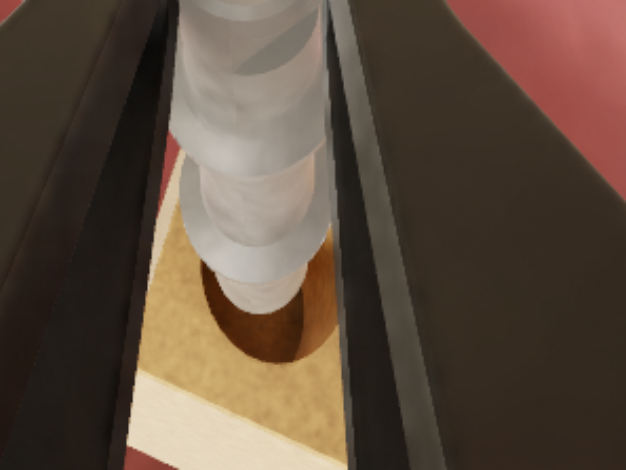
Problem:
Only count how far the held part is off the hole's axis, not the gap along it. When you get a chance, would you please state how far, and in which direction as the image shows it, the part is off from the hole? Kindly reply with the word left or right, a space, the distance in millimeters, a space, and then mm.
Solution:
left 4.0 mm

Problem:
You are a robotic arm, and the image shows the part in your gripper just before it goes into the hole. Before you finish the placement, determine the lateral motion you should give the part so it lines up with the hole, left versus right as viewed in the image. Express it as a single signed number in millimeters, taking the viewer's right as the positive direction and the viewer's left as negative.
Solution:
+4.0 mm

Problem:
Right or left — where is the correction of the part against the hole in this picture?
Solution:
Right

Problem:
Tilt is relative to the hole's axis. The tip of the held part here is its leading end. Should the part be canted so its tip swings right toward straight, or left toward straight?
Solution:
Left

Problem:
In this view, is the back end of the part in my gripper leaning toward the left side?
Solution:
Yes

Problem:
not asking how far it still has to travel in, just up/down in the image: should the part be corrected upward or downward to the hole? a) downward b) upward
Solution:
b

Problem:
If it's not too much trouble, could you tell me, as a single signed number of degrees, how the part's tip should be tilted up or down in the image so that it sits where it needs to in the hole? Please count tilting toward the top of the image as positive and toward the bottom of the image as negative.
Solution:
+2°
